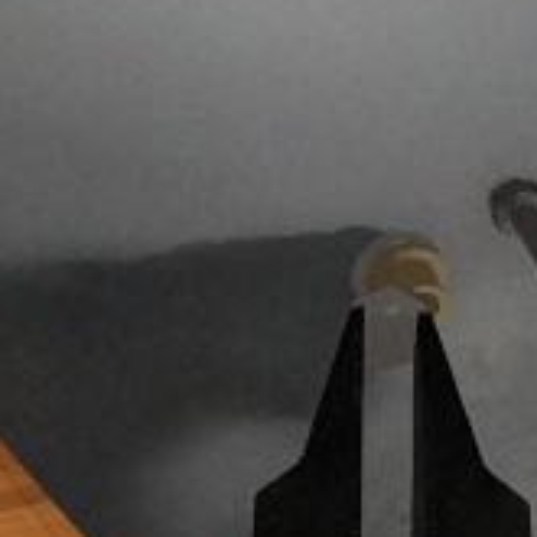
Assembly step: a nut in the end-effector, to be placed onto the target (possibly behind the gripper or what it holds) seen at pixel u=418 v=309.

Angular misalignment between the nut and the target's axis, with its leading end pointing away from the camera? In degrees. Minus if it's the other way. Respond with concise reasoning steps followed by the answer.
If it were straight, the nut would be seen about 45° from end-on
It's seen about 38° from end-on
Its back end leans 45 - 38 = 7° closer to the camera, so its leading end points farther from the camera
Final answer: 7

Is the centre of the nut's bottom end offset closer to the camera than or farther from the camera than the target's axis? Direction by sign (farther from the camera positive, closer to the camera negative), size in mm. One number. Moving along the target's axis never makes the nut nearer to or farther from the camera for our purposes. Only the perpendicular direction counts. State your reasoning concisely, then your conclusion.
Leading end at (388, 319), target at (418, 309)
Gap along the axis ≈ 2.9 mm
Pushed straight on, it lands at (383, 307)
Its miss has a component of 14.8 px closer to the camera
Scale that way ≈ 4.46 px/mm
Offset = 14.8 / 4.46 = 3.3 mm
Final answer: -3.3

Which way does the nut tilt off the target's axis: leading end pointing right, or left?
Right
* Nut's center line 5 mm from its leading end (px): (389, 339)
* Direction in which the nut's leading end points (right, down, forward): [-0.04, -0.48, 0.88]
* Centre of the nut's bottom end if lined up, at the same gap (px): (423, 321)
